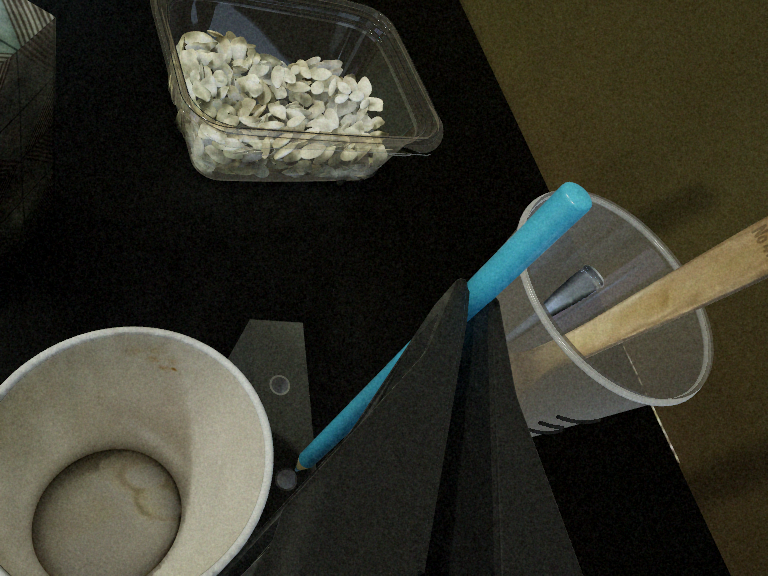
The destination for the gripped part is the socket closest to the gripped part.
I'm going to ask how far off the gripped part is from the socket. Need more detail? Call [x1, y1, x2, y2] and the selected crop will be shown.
[250, 430, 350, 530]
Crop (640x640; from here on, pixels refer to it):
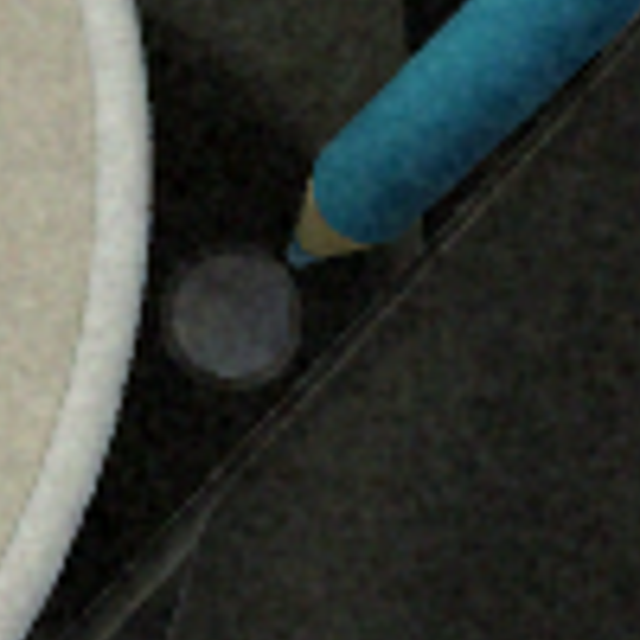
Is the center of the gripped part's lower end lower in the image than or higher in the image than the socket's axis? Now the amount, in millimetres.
0.1 mm lower
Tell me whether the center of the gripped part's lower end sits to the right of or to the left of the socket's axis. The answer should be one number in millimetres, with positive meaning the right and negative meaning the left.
-0.7
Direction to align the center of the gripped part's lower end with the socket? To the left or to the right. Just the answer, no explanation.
right
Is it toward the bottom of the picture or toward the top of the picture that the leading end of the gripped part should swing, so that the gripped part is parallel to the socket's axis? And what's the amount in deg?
3° up
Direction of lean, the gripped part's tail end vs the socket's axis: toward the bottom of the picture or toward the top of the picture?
up
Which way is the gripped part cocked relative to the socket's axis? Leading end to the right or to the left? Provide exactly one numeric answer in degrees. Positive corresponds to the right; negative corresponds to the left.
+1
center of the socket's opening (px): (231,315)
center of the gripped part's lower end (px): (294,257)
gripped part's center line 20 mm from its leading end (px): (396,158)
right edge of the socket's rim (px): (288,321)
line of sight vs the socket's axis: 21°
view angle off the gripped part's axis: 24°
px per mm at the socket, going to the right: 14.3
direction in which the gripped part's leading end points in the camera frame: [-0.42, 0.53, 0.73]
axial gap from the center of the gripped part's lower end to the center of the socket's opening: 16.0 mm
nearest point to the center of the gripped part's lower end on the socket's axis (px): (305,256)
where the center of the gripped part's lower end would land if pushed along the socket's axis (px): (221,315)
